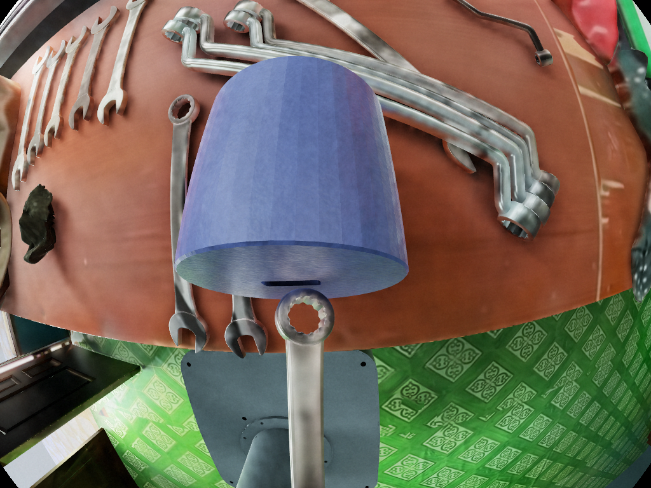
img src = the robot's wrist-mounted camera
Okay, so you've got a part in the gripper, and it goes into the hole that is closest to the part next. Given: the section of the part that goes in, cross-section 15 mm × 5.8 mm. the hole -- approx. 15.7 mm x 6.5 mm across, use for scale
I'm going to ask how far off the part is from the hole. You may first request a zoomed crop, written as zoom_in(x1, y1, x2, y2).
zoom_in(170, 188, 470, 488)
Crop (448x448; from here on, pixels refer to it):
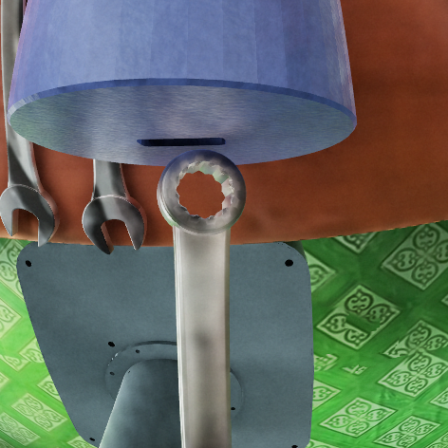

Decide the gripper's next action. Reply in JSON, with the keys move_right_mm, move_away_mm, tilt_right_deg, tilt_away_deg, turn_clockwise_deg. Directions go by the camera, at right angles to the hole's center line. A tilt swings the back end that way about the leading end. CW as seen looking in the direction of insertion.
{"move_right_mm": -3.5, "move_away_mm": 0.3, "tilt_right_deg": 0, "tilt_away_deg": 7, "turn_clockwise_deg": -19}
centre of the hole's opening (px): [181, 142]
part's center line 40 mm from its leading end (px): [205, 383]
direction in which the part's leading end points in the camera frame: [-0.03, -0.89, 0.46]
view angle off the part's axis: 72 degrees
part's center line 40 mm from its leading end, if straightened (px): [205, 374]
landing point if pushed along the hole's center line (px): [201, 142]
